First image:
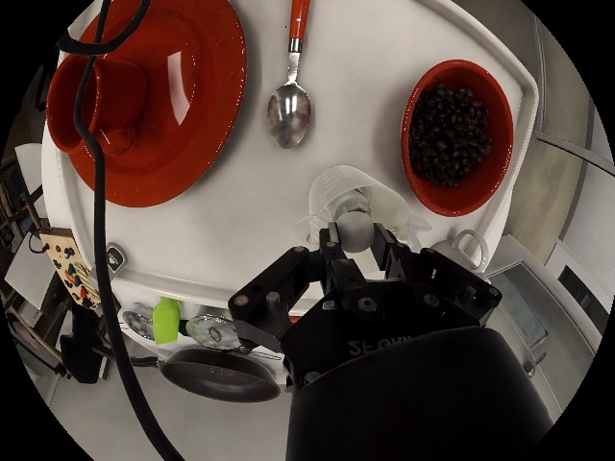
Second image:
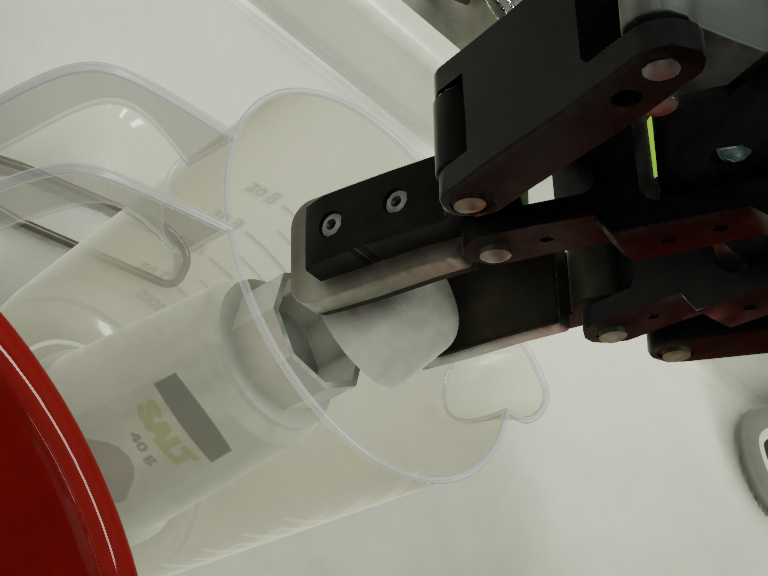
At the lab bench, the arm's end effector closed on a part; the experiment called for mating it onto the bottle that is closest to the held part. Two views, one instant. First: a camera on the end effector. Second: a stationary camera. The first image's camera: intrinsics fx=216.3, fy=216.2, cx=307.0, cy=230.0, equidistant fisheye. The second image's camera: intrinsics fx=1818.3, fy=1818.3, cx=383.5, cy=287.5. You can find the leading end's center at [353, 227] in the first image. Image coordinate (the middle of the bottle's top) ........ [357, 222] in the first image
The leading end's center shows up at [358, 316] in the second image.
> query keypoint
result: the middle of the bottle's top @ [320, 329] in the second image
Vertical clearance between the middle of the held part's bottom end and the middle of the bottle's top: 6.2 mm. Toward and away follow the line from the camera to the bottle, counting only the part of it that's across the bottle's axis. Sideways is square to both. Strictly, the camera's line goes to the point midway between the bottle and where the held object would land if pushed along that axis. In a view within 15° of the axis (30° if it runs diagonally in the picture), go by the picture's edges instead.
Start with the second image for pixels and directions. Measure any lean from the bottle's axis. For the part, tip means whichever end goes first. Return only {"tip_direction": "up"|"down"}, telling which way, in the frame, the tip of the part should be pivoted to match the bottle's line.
{"tip_direction": "up"}
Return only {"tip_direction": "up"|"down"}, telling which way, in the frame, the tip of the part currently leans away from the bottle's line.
{"tip_direction": "down"}
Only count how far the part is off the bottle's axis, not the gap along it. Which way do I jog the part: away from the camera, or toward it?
toward
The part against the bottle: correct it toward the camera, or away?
toward the camera
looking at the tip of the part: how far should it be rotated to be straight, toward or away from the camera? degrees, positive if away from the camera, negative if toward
+11°
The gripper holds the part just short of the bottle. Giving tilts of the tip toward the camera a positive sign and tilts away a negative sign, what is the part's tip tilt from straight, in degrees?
+11°
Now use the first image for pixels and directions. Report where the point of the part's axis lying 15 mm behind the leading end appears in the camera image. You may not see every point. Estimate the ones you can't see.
[356, 241]
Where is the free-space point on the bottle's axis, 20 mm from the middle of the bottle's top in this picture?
[364, 235]
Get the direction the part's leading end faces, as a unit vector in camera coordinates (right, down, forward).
[0.03, -0.65, 0.76]
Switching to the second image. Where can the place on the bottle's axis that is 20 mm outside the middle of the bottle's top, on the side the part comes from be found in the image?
[397, 288]
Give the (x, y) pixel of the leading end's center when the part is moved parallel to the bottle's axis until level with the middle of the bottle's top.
[335, 328]
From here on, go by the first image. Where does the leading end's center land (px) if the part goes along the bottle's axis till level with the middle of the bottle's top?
[351, 224]
